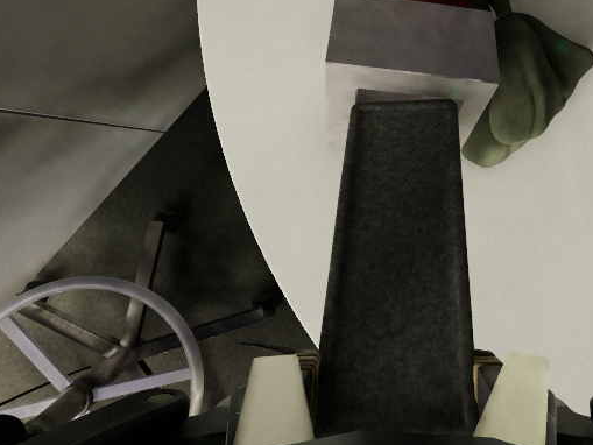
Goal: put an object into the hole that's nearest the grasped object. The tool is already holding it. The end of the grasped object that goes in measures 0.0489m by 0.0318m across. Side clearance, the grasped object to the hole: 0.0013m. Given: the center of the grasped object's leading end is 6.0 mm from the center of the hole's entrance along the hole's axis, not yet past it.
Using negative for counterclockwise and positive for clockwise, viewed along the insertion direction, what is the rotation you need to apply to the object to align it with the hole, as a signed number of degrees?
+14°
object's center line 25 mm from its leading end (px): (405, 164)
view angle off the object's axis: 52°
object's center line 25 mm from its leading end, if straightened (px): (405, 167)

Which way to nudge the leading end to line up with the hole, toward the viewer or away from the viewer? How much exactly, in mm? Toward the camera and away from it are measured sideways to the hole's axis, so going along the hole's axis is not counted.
3.3 mm away

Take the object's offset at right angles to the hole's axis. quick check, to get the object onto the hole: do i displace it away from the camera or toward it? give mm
away from the camera, 3.3 mm

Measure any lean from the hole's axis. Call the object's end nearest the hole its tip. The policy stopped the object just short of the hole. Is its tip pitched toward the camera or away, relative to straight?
Its tip is pitched away from the camera.

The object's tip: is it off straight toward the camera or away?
Away, by 8°.
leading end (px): (407, 120)

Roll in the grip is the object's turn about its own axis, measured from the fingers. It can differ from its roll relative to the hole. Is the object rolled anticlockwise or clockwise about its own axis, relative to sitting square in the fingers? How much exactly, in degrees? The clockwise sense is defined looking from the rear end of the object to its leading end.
6° anticlockwise
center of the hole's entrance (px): (406, 113)

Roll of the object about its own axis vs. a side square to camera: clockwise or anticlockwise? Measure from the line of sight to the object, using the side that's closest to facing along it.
anticlockwise
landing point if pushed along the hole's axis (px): (407, 109)
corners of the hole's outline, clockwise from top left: (356, 88), (465, 99), (448, 134), (352, 125)

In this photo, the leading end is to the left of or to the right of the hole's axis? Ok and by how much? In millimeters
0.5 mm right
